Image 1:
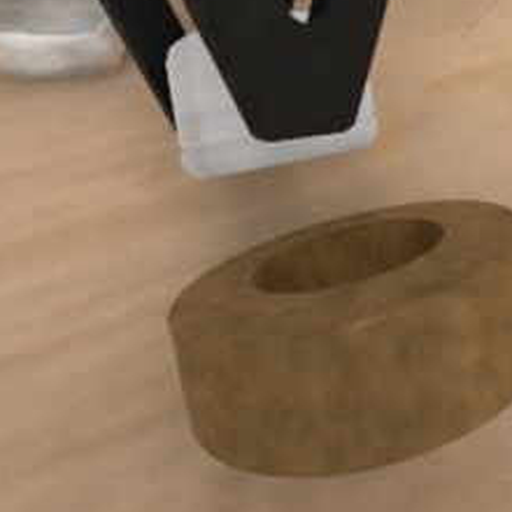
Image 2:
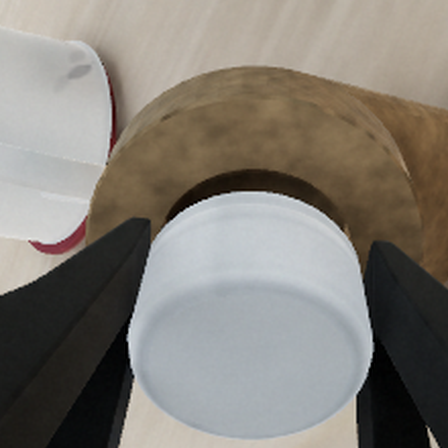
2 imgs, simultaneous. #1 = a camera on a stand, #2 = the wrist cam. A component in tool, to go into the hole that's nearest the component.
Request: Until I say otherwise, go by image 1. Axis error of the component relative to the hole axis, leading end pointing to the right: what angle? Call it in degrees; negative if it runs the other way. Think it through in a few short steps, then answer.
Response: Leading end at (285, 161)
10 mm back along its center line: (275, 103)
If it were straight, that would be at (272, 103)
The difference has a component of 3.5 px to the right
At about 5.98 px/mm, that's 3.5 / 5.98 = 0.6 mm
Its tail end leans asin(0.6 / 10) = 3° that way, so its leading end points to the left
=> -3

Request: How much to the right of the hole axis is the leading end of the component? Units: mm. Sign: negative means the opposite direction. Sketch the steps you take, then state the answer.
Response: Leading end at (285, 161), hole at (347, 250)
Gap along the axis ≈ 18.1 mm
Pushed straight in, it lands at (311, 267)
Its miss has a component of 39.7 px to the left
Scale that way ≈ 5.88 px/mm
Offset = 39.7 / 5.88 = 6.8 mm
=> -6.8

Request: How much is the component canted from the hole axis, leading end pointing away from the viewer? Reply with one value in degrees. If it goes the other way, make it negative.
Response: -2

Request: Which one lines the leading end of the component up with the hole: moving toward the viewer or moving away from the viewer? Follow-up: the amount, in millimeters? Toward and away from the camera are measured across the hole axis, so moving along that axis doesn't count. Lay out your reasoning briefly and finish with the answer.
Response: Image 1: leading end at (285, 161), hole at (347, 250)
Image 2: leading end at (252, 272), hole at (254, 255)
Let g be the gap along the axis, d the offset away from image 1's camera, and s the offset to the right in image 1
s ≈ -6.8 mm
In image 1 it looks 16.3 mm out along the axis: 0.97 g + 0.26 d + 0.01 s = 16.3
In image 2 it looks -0.3 mm across the axis (right is positive): 0.86 d - 0.51 s = -0.3
Solving: g = 18.0 mm, d = -4.4 mm
=> 4.4 mm away

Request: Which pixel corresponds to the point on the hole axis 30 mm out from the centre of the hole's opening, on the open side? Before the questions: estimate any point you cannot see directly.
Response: (308, 85)

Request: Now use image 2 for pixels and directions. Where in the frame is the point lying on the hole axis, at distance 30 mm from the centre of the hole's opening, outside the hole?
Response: (251, 361)

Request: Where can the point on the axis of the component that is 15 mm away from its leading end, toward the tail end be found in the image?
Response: (250, 336)

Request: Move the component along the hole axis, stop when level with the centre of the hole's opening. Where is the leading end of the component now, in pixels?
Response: (254, 216)
